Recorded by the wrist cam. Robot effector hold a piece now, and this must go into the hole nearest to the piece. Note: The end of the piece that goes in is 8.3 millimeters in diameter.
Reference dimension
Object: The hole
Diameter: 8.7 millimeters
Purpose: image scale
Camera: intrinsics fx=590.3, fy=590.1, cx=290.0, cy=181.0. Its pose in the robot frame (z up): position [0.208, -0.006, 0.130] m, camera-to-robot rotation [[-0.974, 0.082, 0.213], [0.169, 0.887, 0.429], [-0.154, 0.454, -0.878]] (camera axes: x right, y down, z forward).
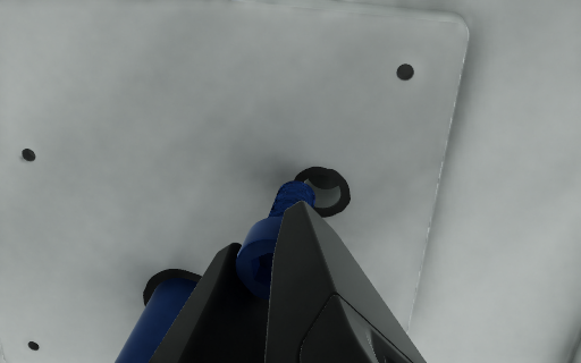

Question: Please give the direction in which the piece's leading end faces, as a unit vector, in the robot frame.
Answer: [0.00, 0.03, -1.00]
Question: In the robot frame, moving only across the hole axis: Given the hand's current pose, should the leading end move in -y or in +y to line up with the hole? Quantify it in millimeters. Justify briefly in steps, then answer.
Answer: Move right ≈ 4.8 mm, along [-0.93, 0.38, 0.00]
Move away from the camera ≈ 0.0 mm, along [0.38, 0.93, 0.00]
y: 4.8 × 0.38 + 0.0 × 0.93 = 1.8 mm
Final answer: 1.8 mm +y
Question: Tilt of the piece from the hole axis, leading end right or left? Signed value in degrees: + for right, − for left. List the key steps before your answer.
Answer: Leading end at (296, 196)
20 mm back along its center line: (280, 245)
If it were straight, that would be at (280, 248)
The difference has a component of 1.5 px left
At about 5.44 px/mm, that's 1.5 / 5.44 = 0.3 mm
Its tail end leans asin(0.3 / 20) = 1° that way, so its leading end points right
Final answer: 1
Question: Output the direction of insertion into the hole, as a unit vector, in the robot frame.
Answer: [0.00, 0.00, -1.00]
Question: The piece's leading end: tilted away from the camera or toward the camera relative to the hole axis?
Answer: Away
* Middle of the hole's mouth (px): (320, 192)
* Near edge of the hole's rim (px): (325, 175)
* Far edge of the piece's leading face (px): (292, 213)
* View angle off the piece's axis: 28°
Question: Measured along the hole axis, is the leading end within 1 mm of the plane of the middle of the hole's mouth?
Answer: No
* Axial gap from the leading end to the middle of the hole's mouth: 4.5 mm
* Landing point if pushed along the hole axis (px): (299, 187)
